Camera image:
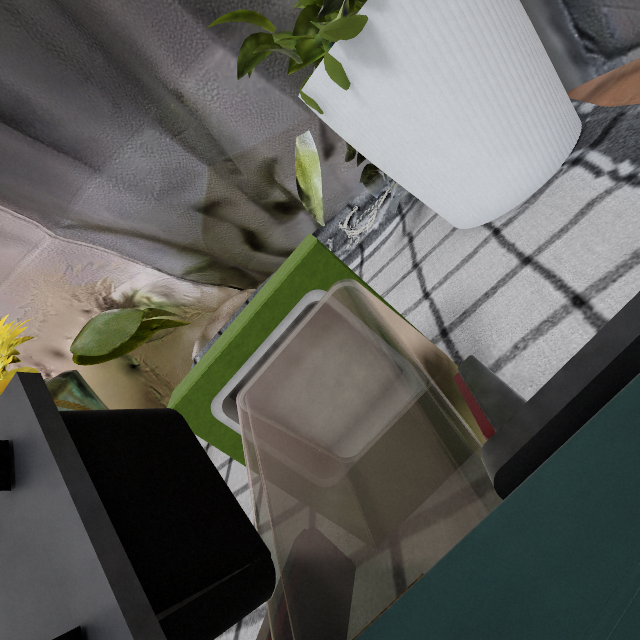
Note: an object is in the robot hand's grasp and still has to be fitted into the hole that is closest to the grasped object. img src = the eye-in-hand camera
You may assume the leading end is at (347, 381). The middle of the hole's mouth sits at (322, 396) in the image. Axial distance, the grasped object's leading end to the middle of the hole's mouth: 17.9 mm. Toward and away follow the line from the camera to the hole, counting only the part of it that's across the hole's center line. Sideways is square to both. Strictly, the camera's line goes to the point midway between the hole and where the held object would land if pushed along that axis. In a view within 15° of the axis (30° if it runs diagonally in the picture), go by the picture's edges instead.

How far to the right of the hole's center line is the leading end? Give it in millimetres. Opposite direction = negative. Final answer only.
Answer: +11
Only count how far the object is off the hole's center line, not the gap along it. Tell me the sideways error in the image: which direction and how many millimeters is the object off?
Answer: Right, 11 mm
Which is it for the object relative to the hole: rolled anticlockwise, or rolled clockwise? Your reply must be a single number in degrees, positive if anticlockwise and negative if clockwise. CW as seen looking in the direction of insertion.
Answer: +2
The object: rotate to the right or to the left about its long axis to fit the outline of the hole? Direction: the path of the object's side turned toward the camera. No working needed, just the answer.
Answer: Right
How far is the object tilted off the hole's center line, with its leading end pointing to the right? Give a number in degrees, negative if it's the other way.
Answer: -1
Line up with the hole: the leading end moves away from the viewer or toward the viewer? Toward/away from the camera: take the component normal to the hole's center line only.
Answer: Away
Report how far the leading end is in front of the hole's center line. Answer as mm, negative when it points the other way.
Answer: +11
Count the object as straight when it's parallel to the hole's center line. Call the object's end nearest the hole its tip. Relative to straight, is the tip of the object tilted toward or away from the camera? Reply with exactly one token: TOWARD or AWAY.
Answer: TOWARD
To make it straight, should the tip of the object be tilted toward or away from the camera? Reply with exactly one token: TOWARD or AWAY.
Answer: AWAY
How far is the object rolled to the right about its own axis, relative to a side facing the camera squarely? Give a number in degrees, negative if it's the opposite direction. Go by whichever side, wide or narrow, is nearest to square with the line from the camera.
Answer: -25
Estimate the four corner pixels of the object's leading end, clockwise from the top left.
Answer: (344, 270), (455, 361), (350, 466), (228, 402)
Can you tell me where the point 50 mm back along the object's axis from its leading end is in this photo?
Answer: (404, 493)
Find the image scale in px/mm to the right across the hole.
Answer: 2.5
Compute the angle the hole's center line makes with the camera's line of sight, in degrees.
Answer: 29°
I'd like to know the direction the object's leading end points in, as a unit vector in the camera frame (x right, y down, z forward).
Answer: [-0.23, -0.44, 0.87]
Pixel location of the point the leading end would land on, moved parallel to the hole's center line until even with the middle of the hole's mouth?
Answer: (337, 361)
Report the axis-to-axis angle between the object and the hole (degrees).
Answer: 10°
